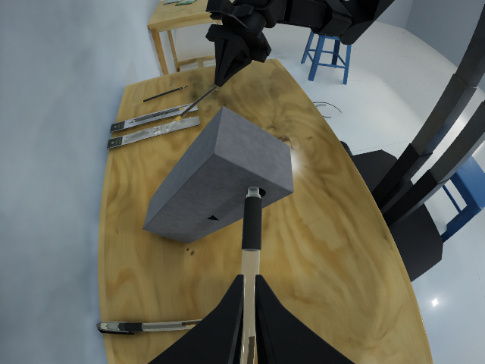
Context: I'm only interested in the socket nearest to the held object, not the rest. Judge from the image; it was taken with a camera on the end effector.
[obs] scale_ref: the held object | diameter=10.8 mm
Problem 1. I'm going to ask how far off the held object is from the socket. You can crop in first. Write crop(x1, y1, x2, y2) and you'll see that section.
crop(200, 160, 300, 260)
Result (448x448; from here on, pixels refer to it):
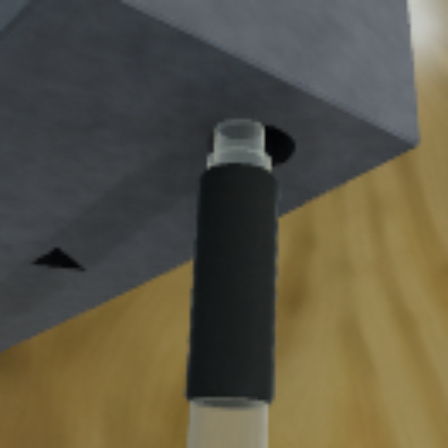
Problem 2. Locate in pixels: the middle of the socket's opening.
(250, 147)
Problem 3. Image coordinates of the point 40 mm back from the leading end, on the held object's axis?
(227, 427)
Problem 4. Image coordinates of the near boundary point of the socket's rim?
(251, 123)
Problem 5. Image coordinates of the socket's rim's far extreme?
(249, 168)
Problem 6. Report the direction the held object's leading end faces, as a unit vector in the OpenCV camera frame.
[0.05, -0.90, 0.44]
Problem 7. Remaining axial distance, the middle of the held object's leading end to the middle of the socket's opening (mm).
1.6 mm
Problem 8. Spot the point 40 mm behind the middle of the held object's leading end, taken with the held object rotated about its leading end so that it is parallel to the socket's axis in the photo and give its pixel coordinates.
(227, 420)
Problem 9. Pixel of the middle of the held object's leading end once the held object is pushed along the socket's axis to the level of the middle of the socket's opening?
(240, 119)
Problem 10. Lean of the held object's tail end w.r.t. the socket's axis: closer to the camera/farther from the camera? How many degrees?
farther, 7°
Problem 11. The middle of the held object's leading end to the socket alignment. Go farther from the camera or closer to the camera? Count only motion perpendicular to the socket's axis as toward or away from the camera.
farther
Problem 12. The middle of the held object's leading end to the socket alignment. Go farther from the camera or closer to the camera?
farther
